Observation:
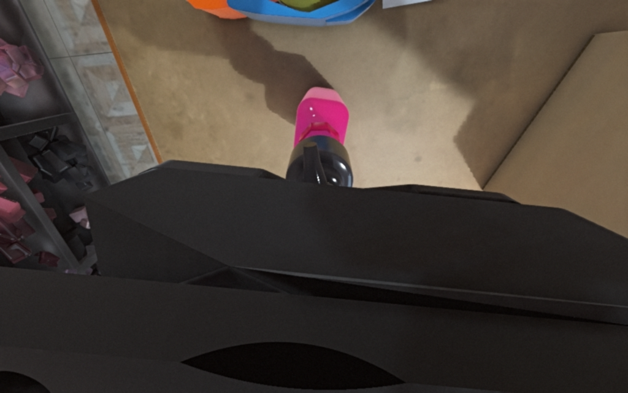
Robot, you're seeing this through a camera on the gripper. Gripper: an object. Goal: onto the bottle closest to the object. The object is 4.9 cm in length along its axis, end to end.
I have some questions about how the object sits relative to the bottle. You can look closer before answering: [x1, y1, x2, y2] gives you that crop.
[270, 120, 370, 220]
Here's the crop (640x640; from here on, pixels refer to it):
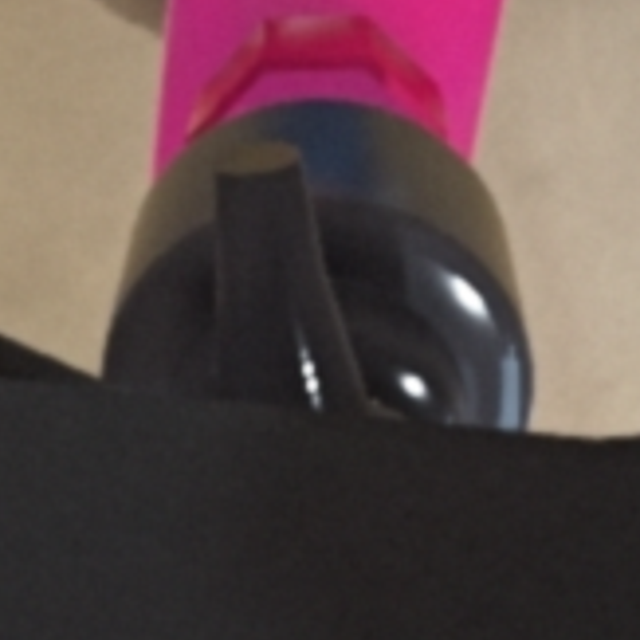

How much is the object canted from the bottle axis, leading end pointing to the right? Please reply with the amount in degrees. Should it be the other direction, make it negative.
-1

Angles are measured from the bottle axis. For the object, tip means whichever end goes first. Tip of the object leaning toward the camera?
Yes

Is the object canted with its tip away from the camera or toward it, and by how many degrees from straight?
Tip toward the camera, 6°
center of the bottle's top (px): (319, 187)
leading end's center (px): (318, 284)
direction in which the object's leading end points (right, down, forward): [0.02, -0.55, 0.83]
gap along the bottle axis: 28.5 mm
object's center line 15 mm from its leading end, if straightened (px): (316, 348)
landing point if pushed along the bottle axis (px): (321, 188)
